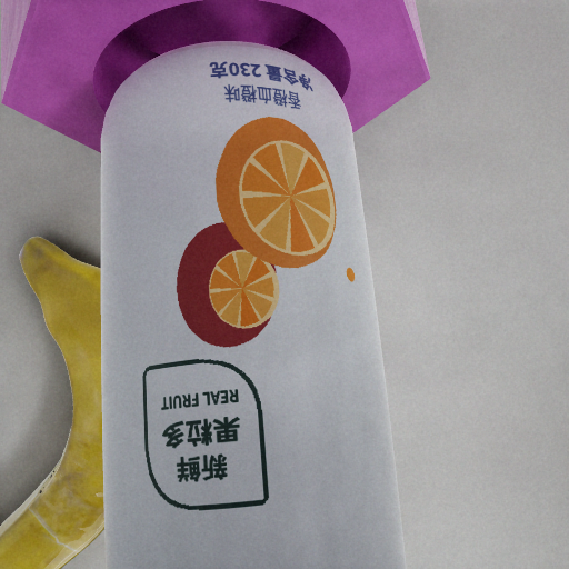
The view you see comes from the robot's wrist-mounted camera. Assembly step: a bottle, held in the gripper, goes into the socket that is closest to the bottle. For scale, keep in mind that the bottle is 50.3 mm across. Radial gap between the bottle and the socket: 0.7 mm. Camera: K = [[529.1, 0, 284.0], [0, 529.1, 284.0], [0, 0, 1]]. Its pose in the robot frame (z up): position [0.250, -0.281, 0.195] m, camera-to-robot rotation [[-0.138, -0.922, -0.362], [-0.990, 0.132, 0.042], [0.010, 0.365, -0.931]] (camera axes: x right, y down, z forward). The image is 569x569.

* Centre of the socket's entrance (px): (225, 92)
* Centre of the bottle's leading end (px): (227, 106)
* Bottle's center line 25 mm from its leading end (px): (234, 217)
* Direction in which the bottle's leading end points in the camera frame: [-0.09, -0.96, 0.26]
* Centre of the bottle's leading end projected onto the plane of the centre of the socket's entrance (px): (226, 100)
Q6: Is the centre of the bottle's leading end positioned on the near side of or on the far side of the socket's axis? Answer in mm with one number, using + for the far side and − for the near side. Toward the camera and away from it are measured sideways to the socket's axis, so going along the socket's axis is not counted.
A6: 2.8
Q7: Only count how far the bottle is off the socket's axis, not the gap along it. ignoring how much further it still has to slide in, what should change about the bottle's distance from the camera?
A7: make it closer
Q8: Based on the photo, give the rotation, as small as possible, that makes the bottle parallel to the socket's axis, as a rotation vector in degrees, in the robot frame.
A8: [1, -3, 1]
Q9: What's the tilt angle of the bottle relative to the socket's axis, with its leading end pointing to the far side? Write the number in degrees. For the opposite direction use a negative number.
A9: 2
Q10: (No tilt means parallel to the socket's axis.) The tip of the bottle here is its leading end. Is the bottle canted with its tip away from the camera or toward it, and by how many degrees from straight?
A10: Tip away from the camera, 2°
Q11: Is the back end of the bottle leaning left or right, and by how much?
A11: Left, 2°
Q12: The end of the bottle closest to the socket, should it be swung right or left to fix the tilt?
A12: It should be swung left.
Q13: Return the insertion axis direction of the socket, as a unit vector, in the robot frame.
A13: [0.83, 0.00, -0.56]
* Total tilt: 3 deg
